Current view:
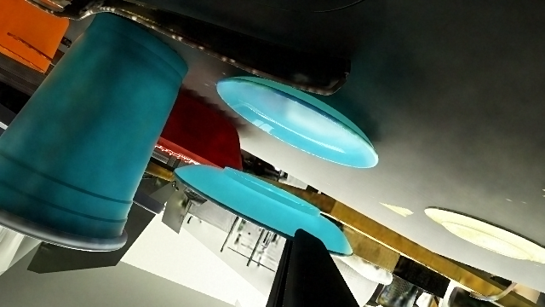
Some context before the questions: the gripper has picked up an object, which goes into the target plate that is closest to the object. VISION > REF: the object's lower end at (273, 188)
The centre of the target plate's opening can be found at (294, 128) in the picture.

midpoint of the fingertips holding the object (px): (306, 238)
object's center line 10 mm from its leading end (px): (265, 205)
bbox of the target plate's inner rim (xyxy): [220, 82, 372, 166]
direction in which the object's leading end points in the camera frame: [0.42, -0.91, 0.03]
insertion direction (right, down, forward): [0.44, -0.89, 0.14]
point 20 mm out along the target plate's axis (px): (278, 159)
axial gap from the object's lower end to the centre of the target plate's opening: 36.1 mm
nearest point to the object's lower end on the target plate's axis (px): (265, 185)
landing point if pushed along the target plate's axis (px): (303, 127)
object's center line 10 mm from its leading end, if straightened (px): (264, 205)
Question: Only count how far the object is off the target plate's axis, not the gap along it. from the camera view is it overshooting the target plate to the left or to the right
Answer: to the right
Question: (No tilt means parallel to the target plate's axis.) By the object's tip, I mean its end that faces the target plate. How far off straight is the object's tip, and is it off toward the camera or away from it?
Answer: 6°, toward the camera
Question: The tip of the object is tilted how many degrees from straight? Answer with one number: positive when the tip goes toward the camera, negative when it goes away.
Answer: +6°
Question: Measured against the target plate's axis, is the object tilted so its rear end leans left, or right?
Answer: right
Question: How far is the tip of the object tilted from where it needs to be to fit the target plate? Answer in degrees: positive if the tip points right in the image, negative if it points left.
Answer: -2°
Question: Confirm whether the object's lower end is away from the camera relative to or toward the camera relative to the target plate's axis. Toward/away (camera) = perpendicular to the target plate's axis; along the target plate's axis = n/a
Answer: toward
